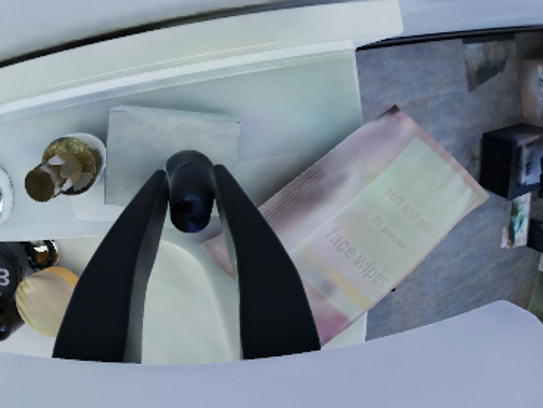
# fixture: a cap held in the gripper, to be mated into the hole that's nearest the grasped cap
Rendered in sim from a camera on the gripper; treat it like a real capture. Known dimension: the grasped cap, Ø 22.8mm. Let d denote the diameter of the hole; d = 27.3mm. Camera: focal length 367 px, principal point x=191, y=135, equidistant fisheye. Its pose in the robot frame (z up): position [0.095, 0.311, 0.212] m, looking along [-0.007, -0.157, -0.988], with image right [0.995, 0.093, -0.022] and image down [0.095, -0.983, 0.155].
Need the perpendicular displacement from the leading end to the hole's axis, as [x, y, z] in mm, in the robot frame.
[-2.3, 1.9, 0.0]

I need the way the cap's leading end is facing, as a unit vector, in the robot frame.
[0.00, 0.12, -0.99]

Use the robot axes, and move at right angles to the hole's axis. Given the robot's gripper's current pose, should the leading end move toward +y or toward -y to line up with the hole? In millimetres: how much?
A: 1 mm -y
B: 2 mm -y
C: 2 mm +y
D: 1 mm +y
C

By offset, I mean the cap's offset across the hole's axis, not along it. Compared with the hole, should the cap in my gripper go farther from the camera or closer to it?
It should go closer to the camera.

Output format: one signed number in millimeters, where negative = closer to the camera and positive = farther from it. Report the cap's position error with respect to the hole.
2

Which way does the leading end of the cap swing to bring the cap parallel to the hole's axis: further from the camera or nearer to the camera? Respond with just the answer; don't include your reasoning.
Further

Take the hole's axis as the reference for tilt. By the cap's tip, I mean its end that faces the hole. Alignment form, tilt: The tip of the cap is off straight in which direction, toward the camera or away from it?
The tip is off straight by 7° toward the camera.

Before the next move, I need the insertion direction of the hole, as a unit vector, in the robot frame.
[0.00, 0.00, -1.00]

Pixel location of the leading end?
x=192, y=183

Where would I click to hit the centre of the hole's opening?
x=188, y=176

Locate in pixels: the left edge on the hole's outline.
x=162, y=173

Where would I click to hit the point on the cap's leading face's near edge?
x=194, y=161

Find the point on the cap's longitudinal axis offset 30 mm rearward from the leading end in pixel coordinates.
x=190, y=210

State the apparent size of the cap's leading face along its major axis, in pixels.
46 px

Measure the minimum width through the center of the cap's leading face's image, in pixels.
42 px

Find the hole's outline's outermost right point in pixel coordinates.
x=215, y=178

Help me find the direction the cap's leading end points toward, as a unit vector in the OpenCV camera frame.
[0.04, -0.27, 0.96]

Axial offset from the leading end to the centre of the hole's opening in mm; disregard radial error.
Unclear at this size: roughly 0 to 15 mm. A closer look would settle it.

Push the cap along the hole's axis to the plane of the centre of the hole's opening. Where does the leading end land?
x=193, y=180
